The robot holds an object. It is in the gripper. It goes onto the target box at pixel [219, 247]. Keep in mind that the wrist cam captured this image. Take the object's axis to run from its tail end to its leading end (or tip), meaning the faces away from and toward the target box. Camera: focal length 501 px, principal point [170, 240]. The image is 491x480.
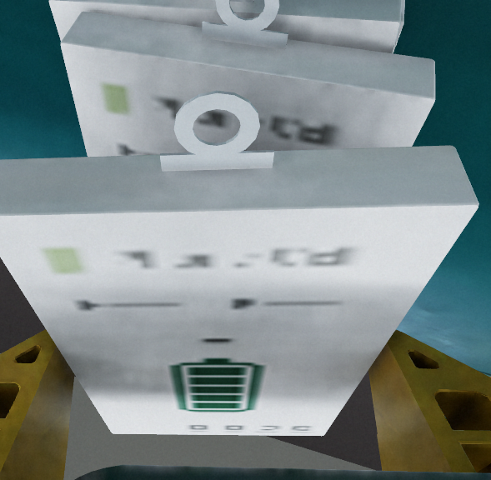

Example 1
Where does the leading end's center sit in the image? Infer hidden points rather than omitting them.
[215, 323]
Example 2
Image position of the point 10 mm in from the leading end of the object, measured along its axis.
[216, 358]
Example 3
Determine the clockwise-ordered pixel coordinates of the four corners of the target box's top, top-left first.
[56, 40], [439, 98], [306, 358], [123, 312]
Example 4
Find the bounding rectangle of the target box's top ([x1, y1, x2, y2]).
[56, 40, 439, 358]
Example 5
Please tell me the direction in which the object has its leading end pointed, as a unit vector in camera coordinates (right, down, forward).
[0.03, -0.82, 0.58]
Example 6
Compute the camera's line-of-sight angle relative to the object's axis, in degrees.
64°
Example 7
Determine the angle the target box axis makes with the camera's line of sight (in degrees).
57°
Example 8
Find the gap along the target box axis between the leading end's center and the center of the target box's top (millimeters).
27.0 mm
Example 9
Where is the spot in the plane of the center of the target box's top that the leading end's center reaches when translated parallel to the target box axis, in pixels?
[236, 245]
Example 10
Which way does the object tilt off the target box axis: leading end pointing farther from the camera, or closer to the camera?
Farther
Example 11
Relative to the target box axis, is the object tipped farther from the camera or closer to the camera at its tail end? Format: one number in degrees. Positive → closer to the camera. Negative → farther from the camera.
+2
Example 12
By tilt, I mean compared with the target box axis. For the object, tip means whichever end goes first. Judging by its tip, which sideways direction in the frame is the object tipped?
Left
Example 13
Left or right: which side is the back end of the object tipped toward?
Right
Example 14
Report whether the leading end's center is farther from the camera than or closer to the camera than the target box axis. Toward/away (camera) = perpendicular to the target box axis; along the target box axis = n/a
Closer
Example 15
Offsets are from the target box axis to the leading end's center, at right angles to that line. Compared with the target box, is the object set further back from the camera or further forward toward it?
Further forward
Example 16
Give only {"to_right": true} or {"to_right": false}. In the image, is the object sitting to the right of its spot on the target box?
{"to_right": true}
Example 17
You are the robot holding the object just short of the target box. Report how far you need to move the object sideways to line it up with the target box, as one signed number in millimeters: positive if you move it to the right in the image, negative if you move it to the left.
-4.7 mm
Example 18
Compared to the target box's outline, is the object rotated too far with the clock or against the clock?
against
